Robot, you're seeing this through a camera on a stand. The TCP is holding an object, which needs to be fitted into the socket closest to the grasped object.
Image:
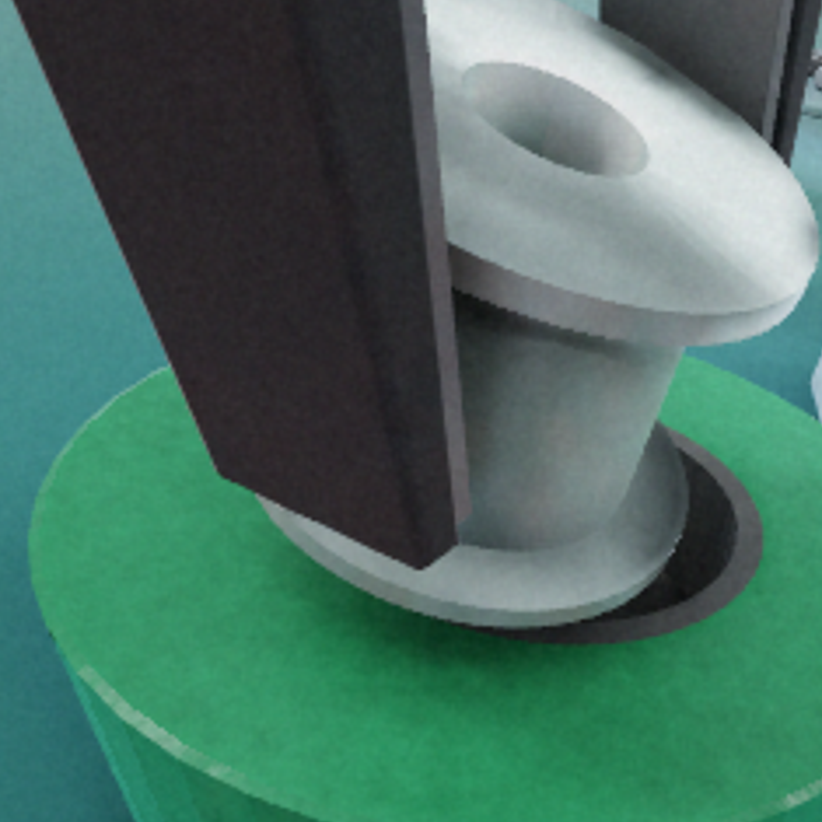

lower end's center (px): (482, 458)
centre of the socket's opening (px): (556, 497)
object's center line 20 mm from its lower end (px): (515, 315)
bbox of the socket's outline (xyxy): [351, 402, 737, 622]
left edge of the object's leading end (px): (241, 402)
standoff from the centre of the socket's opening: 10.6 mm
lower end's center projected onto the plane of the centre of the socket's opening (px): (481, 531)
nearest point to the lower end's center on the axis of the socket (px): (562, 429)
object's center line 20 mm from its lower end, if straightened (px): (484, 290)
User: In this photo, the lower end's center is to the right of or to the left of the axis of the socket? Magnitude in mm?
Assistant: 9.3 mm left
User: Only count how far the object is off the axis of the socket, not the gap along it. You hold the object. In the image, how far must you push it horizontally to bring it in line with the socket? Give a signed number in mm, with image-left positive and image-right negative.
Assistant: -9.3 mm
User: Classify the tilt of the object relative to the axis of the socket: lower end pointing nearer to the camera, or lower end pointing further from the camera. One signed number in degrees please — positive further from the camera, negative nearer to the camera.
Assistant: 10
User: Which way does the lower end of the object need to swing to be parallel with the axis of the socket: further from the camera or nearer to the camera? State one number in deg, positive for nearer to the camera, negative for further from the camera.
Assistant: 10
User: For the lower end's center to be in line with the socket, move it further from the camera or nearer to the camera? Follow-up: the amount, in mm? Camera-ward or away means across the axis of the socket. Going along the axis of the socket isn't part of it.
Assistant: 9.2 mm further
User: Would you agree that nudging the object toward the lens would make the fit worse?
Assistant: Yes
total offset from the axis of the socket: 13.1 mm
